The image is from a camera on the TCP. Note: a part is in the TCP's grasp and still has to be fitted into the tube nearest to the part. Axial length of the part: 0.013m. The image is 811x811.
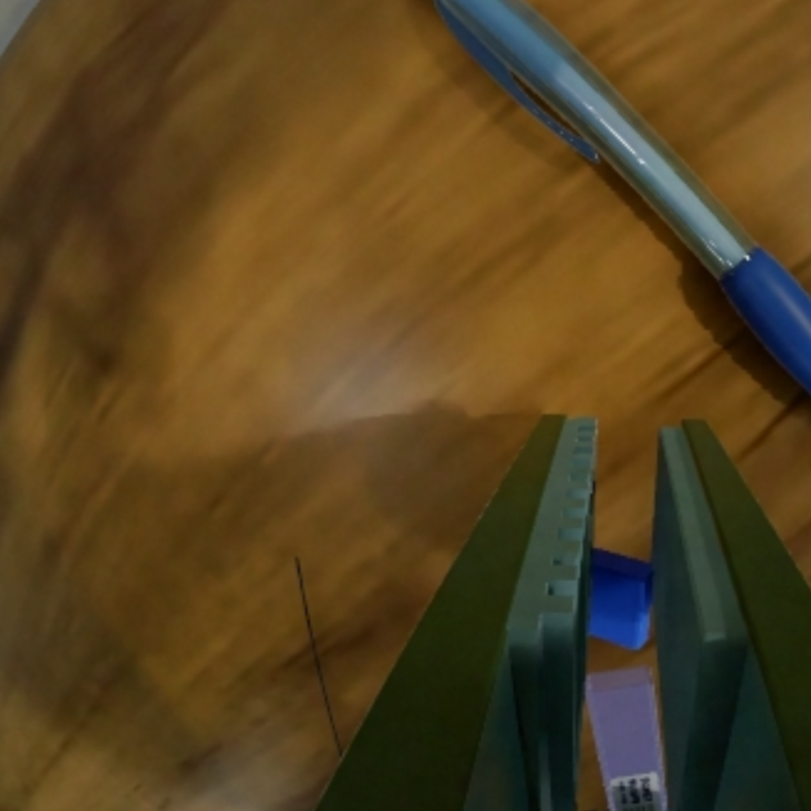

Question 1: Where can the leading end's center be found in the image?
(615, 636)
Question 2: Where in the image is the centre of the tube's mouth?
(618, 679)
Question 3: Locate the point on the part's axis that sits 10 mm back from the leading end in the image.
(617, 578)
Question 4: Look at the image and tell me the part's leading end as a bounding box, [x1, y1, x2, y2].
[581, 620, 649, 652]
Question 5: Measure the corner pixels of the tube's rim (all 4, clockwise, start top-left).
(586, 675), (647, 667), (650, 682), (588, 691)
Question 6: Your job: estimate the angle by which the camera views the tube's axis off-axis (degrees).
48 deg
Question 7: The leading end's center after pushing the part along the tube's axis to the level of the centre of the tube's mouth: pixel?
(621, 678)
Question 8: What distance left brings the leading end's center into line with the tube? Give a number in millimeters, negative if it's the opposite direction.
0.6
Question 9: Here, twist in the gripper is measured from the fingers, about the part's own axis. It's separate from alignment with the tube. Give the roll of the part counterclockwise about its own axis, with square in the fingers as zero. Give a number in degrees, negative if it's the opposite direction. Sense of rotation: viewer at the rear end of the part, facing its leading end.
-28
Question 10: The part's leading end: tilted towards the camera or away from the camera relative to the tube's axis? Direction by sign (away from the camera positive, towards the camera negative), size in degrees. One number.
0
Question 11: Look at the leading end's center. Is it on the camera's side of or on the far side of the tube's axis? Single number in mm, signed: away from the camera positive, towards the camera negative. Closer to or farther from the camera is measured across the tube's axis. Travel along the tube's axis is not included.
-0.1
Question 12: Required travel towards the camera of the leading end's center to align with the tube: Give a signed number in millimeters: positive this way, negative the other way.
-0.1
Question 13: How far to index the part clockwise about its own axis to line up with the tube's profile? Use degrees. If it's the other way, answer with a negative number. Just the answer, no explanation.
-33
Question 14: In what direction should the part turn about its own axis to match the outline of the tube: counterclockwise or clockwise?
Counterclockwise
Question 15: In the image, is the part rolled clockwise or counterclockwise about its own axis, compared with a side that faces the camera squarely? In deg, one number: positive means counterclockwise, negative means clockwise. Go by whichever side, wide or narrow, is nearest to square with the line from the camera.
-27
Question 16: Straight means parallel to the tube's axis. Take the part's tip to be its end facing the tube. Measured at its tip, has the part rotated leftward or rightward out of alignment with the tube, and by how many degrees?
Leftward, 8°
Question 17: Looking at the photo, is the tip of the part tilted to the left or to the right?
To the left.
